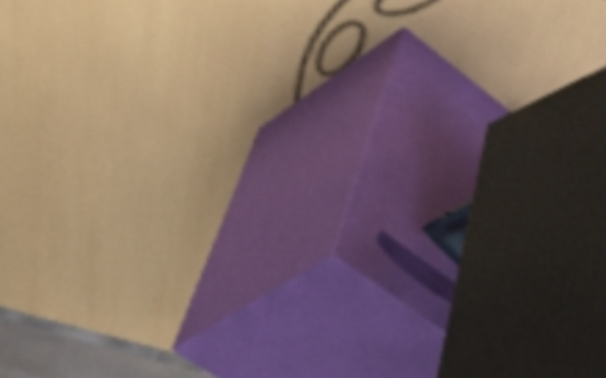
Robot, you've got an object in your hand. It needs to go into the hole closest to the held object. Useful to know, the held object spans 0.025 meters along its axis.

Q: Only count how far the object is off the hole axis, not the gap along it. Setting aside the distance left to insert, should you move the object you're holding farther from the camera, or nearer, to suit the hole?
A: Nearer

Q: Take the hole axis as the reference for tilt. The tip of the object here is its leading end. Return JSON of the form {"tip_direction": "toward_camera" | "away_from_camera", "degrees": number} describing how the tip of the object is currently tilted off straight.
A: {"tip_direction": "toward_camera", "degrees": 13}

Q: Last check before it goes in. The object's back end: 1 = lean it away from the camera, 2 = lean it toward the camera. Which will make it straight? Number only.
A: 2

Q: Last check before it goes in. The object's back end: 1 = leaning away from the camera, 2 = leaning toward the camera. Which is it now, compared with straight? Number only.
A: 1
